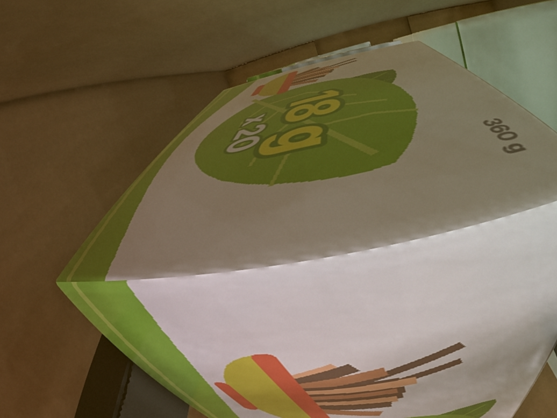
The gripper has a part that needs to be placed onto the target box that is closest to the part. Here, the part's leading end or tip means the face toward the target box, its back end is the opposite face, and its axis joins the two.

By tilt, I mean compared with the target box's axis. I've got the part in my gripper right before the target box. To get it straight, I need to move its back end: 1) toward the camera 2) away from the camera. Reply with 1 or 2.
1

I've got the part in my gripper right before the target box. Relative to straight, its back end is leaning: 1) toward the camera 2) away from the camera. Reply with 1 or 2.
2

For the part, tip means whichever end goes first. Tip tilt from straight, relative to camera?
10° toward the camera.
